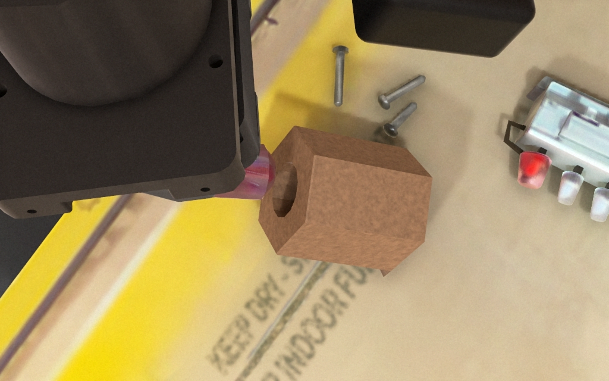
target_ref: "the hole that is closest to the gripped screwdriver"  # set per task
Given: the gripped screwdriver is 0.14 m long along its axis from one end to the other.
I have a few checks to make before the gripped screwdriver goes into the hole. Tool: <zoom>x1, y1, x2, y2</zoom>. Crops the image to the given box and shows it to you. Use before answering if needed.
<zoom>200, 110, 360, 270</zoom>
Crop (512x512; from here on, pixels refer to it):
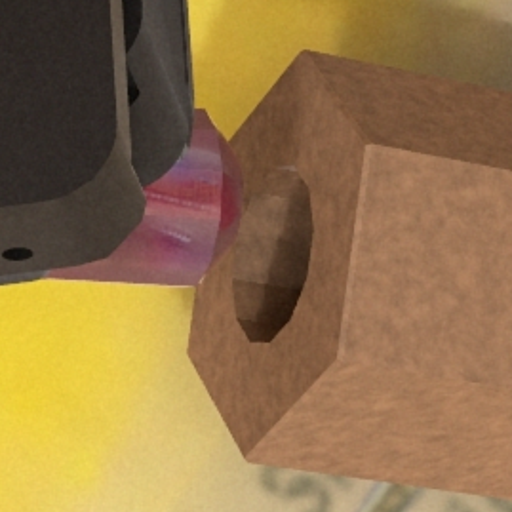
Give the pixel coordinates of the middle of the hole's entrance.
(271, 254)
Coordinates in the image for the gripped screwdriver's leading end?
(226, 200)
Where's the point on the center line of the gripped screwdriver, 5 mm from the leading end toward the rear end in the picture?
(185, 198)
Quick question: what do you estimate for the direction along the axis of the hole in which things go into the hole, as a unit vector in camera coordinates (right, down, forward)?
[0.89, 0.15, 0.43]
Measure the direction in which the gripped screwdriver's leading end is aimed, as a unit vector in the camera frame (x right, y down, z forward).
[0.94, 0.06, 0.34]
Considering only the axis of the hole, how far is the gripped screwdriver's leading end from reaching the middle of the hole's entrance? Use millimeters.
9.4 mm
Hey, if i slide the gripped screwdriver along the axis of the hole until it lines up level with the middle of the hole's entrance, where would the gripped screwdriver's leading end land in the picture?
(299, 214)
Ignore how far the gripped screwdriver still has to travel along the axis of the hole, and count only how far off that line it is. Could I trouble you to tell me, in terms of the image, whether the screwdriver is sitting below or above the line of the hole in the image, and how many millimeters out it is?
Above, 5.2 mm
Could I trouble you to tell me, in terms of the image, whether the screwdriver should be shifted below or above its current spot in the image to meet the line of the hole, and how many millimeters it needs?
Below, 5.2 mm
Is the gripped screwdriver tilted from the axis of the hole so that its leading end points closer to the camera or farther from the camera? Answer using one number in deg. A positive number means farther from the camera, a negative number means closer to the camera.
-5
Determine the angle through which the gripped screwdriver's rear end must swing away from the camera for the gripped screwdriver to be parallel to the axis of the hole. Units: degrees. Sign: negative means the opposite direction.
-5
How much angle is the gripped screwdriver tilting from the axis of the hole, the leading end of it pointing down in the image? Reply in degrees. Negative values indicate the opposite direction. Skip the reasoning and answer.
-6
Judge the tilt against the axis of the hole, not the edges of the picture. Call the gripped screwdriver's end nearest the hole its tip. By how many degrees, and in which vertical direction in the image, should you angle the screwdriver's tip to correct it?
6° down
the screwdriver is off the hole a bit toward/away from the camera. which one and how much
toward, 5.7 mm
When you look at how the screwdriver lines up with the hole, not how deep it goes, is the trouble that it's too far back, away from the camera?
No
